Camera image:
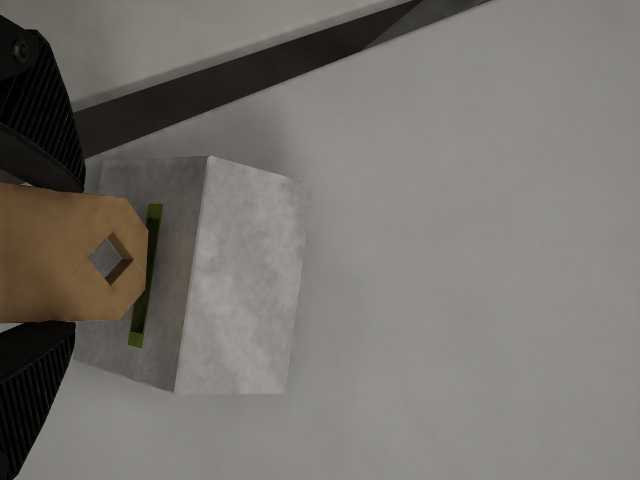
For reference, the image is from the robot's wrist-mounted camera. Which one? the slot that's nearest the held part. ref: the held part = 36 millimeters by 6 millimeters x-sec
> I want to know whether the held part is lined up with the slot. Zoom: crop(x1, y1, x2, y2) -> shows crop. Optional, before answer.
crop(0, 70, 280, 350)
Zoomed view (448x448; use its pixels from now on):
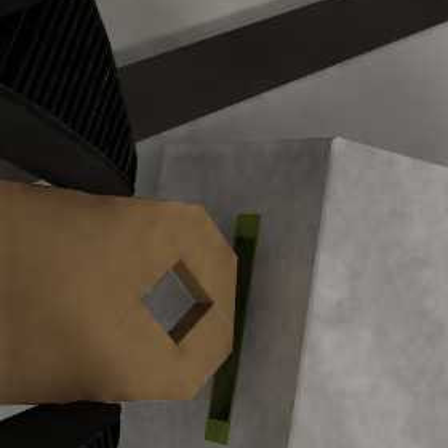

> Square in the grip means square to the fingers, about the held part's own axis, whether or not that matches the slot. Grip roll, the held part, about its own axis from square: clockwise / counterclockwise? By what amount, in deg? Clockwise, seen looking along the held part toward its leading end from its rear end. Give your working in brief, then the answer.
Across its leading end, its midline runs from (222, 358) to (228, 249)
Square in the fingers, that would run from (221, 358) to (229, 249)
So it's rolled about 1° counterclockwise
So: Counterclockwise, 1°

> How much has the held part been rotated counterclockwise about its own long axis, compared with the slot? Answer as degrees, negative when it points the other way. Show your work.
Across its leading end, its midline runs from (222, 358) to (228, 249)
Matched to the slot, that would run from (221, 358) to (230, 249)
So it's rolled about 3° counterclockwise
So: 3

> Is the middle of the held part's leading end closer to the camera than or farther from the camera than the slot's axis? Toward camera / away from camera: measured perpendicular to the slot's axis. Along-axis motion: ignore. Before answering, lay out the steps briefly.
Leading end at (225, 303), slot at (232, 327)
Gap along the axis ≈ 5.2 mm
Pushed straight in, it lands at (248, 306)
Its miss has a component of 13.1 px closer to the camera
Scale that way ≈ 2.88 px/mm
Offset = 13.1 / 2.88 = 4.5 mm
So: Closer

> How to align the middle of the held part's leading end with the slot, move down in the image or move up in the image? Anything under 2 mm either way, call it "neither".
Down

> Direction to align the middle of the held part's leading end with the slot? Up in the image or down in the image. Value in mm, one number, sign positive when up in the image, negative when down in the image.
-4.4

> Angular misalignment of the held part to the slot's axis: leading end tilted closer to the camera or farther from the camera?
Farther

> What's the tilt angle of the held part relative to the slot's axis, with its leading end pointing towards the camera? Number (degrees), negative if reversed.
-6
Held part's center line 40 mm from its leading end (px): (32, 294)
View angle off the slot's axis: 57°
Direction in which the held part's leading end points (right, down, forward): [0.61, 0.06, 0.79]
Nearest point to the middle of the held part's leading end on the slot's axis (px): (209, 324)
